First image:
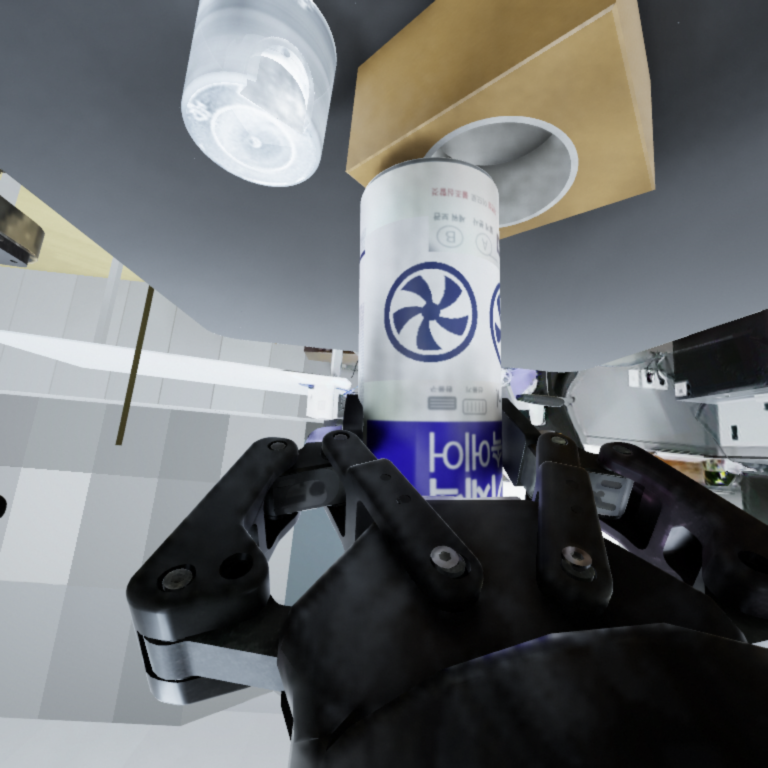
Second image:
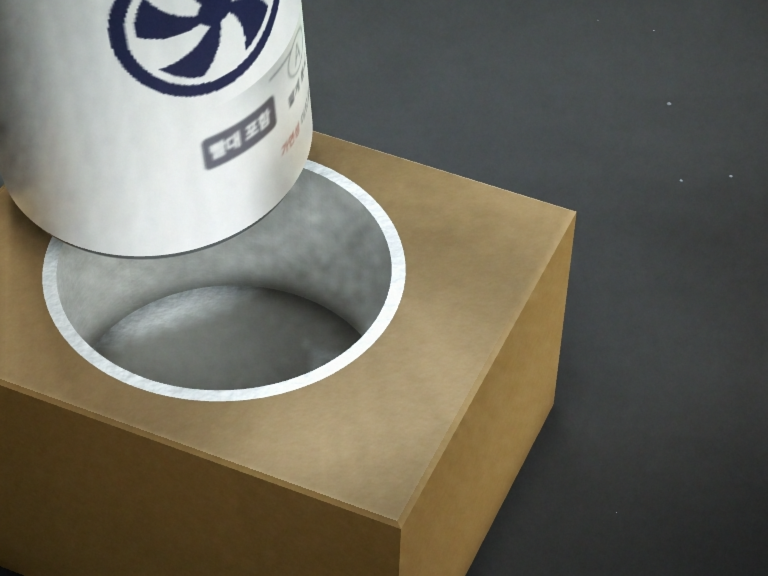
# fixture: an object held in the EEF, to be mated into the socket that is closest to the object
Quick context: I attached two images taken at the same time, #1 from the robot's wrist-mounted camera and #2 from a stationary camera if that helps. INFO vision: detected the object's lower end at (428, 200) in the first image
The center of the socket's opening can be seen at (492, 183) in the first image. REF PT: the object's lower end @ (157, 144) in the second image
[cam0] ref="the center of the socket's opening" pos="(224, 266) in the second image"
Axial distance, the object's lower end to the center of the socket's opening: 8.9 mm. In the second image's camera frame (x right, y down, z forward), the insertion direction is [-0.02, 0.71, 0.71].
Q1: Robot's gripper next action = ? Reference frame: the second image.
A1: Tilt the object's back end 4° right and 6° away from the camera, pivoting on its leading end. Shift the object 11.5 mm right and 25.3 mm towards the camera. Then guide it straight in.
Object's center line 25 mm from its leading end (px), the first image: (428, 254)
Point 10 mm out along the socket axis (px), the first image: (491, 203)
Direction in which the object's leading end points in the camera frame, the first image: [0.01, -1.00, 0.07]
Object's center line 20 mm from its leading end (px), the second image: (144, 72)
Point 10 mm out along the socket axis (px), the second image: (223, 227)
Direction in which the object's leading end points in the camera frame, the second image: [0.04, 0.62, 0.78]
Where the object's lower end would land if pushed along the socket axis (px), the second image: (159, 179)
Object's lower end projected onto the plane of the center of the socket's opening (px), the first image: (429, 182)
